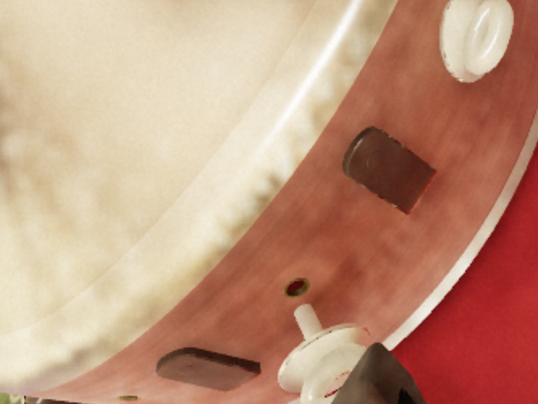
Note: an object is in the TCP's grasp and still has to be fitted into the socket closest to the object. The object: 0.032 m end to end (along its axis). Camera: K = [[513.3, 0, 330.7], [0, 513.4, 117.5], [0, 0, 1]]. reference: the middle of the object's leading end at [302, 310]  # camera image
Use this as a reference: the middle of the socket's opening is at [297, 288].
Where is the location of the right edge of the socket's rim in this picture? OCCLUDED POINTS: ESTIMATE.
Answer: [307, 284]
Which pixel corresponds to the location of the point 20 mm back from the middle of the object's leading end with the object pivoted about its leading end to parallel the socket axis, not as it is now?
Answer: [327, 371]
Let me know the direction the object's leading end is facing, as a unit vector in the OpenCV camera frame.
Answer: [-0.43, -0.55, 0.72]
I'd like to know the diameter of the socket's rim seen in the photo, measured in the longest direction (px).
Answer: 22 px
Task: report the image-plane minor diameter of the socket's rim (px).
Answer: 13 px
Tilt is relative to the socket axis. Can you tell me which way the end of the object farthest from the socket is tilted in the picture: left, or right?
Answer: Right
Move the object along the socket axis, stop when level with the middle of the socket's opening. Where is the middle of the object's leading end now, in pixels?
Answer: [299, 302]
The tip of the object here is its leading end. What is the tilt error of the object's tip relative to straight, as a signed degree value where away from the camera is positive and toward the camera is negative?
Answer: -5°
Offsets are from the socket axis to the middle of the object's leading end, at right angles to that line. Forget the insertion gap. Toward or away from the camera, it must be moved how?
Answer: Toward the camera
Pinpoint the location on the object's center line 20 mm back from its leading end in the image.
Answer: [332, 372]
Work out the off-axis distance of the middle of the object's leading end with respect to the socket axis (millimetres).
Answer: 6.7 mm
